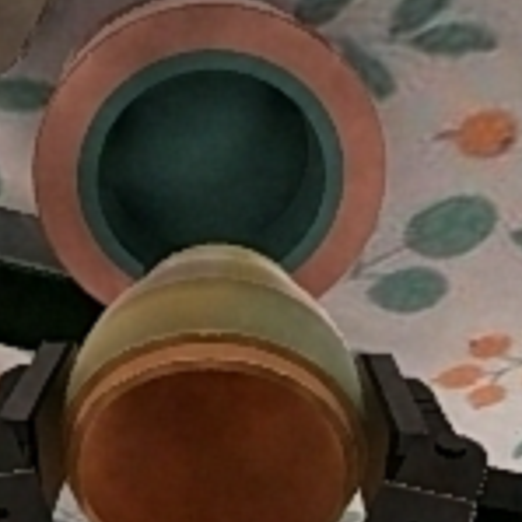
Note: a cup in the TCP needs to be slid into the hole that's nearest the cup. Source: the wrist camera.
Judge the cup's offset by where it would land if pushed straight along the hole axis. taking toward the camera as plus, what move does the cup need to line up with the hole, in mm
+24.5 mm

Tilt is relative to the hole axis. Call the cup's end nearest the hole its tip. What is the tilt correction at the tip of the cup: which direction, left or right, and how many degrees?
Left, 5°

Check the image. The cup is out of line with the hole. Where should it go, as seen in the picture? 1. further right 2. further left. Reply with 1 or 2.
1

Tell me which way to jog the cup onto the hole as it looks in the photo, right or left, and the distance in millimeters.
Right, 4.0 millimeters

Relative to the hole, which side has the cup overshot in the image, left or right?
Left
